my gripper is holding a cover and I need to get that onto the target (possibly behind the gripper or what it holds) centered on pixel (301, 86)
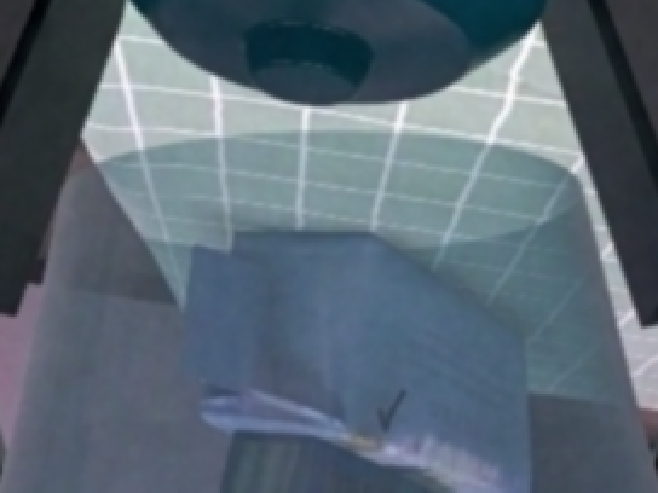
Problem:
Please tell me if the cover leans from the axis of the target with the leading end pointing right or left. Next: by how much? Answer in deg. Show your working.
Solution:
Leading end at (320, 202)
20 mm back along its center line: (325, 448)
If it were straight, that would be at (288, 443)
The difference has a component of 37.7 px right
At about 12.04 px/mm, that's 37.7 / 12.04 = 3.1 mm
Its back end leans asin(3.1 / 20) = 9° that way, so its leading end points left
=> Left, 9°

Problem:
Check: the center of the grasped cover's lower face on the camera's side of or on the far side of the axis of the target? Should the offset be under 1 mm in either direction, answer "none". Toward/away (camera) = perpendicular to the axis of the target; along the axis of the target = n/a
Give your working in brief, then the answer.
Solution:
Leading end at (320, 202), target at (301, 86)
Gap along the axis ≈ 7.2 mm
Pushed straight on, it lands at (330, 128)
Its miss has a component of 36.9 px away from the camera
Scale that way ≈ 3.96 px/mm
Offset = 36.9 / 3.96 = 9.3 mm
=> Far side

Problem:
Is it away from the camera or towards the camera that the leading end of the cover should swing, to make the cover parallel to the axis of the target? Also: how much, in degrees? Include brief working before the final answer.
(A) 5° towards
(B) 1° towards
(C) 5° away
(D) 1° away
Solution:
If it were straight, the cover would be seen about 73° from end-on
It's seen about 78° from end-on
Its back end leans 78 - 73 = 5° away from the camera, so its leading end points towards the camera
=> C
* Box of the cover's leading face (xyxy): [60, 130, 584, 252]
